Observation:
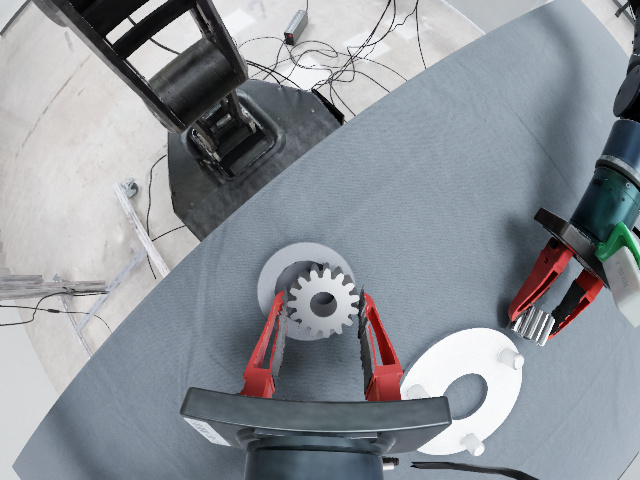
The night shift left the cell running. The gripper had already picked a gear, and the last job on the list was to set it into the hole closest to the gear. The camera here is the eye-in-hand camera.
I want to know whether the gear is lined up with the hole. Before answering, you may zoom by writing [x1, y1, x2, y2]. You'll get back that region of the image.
[220, 200, 410, 390]
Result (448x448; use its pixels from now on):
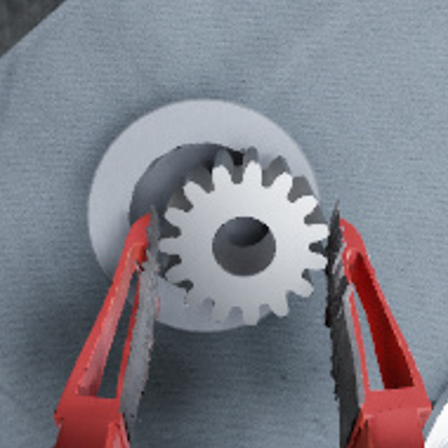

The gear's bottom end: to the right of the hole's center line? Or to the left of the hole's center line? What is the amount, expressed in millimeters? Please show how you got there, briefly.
Leading end at (243, 220), hole at (203, 217)
Gap along the axis ≈ 4.5 mm
Pushed straight in, it lands at (243, 219)
Its miss has a component of 40.7 px to the right
Scale that way ≈ 3.48 px/mm
Offset = 40.7 / 3.48 = 11.7 mm
Final answer: 11.7 mm right

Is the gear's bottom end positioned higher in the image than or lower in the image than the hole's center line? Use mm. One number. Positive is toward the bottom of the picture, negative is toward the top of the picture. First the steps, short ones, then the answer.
Leading end at (243, 220), hole at (203, 217)
Gap along the axis ≈ 4.5 mm
Pushed straight in, it lands at (243, 219)
Its miss has a component of 1.1 px toward the bottom of the picture
Scale that way ≈ 3.44 px/mm
Offset = 1.1 / 3.44 = 0.3 mm
Final answer: 0.3

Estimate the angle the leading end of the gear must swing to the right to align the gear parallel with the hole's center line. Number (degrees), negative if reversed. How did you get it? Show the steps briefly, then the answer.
Leading end at (243, 220)
20 mm back along its center line: (244, 240)
If it were straight, that would be at (243, 230)
The difference has a component of 0.9 px to the right
At about 3.99 px/mm, that's 0.9 / 3.99 = 0.2 mm
Its back end leans asin(0.2 / 20) = 1° that way, so its leading end points to the left
Final answer: 1

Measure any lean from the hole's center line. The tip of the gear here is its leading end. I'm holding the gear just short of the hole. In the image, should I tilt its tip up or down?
Down

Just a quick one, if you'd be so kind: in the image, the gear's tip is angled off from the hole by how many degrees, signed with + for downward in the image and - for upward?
-8°

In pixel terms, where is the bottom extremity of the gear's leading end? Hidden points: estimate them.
(243, 291)

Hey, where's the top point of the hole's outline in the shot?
(203, 142)

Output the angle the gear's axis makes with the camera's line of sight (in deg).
15

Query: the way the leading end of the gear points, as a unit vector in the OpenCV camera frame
[0.01, -0.06, 1.00]
